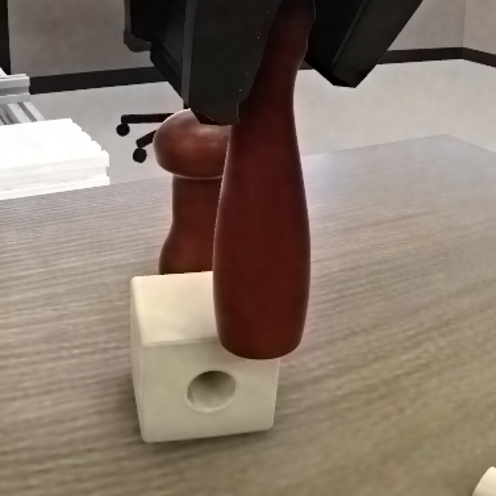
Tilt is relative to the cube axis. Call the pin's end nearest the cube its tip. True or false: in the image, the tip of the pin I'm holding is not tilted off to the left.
True
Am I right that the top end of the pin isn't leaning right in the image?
Yes
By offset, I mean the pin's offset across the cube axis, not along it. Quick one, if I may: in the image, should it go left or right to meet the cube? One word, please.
left
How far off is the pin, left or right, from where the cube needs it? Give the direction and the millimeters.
12.6 mm right
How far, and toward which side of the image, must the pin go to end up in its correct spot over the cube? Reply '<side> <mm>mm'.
left 12.6mm
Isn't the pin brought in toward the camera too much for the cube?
Yes
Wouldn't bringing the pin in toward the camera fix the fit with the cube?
No
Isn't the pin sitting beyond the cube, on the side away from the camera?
No
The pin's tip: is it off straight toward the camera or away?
Toward, by 2°.
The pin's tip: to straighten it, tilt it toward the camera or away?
Away, by 2°.
